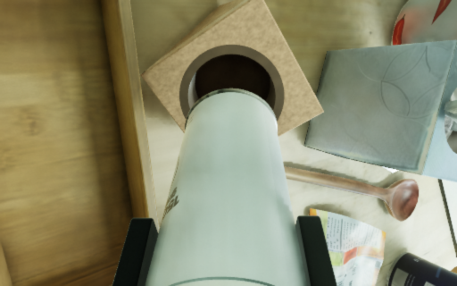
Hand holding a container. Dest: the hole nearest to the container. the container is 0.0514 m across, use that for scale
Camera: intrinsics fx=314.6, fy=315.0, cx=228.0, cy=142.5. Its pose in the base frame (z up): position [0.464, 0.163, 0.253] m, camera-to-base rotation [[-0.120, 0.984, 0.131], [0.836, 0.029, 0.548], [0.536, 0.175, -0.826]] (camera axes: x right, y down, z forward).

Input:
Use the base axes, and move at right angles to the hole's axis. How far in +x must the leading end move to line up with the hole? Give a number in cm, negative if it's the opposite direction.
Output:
-0.67
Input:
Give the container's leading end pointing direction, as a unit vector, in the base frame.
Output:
[-0.45, 0.46, -0.77]
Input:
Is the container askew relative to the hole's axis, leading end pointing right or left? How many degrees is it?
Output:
Left, 1 deg
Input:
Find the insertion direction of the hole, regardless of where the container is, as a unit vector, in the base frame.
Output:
[-0.30, 0.51, -0.81]
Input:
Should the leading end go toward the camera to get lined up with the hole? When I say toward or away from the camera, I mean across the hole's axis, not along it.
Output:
Yes
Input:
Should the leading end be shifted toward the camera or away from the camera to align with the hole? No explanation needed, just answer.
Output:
Toward
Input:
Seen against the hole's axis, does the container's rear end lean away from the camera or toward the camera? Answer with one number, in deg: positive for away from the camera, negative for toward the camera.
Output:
9
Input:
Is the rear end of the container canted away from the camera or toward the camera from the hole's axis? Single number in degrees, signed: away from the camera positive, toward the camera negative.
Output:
9
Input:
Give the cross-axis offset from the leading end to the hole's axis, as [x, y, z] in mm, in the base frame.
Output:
[-6.7, -2.2, 1.1]
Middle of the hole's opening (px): (231, 98)
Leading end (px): (231, 130)
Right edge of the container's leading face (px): (277, 132)
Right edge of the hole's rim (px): (275, 101)
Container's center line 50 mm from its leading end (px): (229, 192)
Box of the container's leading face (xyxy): [185, 88, 277, 166]
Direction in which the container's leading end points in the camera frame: [0.02, -0.56, 0.83]
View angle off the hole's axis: 17 deg
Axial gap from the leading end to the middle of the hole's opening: 3.61 cm
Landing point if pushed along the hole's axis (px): (232, 109)
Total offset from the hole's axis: 0.71 cm
